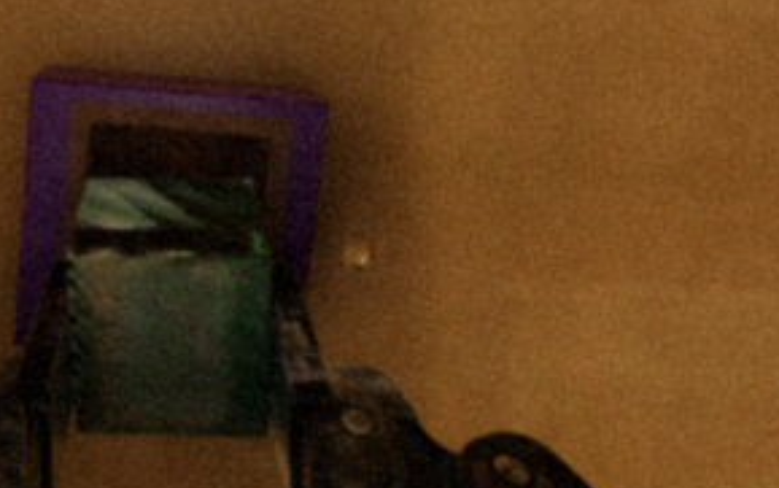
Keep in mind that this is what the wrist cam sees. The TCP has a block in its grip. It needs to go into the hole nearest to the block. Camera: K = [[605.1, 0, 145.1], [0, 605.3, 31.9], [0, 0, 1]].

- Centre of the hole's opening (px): (173, 223)
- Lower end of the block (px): (172, 256)
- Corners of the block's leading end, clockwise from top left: (87, 177), (255, 177), (252, 331), (94, 329)
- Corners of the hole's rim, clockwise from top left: (89, 121), (274, 137), (254, 322), (75, 306)
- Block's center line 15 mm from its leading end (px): (171, 299)
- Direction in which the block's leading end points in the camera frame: [0.05, -0.23, 0.97]
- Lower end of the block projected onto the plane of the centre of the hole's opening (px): (171, 246)
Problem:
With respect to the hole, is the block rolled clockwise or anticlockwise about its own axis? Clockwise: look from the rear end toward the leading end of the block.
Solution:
Anticlockwise
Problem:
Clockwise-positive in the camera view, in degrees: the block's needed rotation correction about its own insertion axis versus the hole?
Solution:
6°
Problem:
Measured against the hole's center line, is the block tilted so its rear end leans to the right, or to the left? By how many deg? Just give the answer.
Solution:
Left, 2°
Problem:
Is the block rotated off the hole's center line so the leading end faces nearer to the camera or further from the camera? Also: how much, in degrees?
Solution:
Nearer, 7°
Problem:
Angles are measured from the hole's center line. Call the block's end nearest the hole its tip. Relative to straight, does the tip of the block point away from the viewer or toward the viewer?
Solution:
toward
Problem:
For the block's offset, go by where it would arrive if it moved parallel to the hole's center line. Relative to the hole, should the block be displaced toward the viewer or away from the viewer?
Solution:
Toward the viewer
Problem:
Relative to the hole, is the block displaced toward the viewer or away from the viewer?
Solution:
Away from the viewer
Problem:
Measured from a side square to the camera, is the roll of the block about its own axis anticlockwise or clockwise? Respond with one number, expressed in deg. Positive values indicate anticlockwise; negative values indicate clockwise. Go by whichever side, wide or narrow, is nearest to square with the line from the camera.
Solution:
1
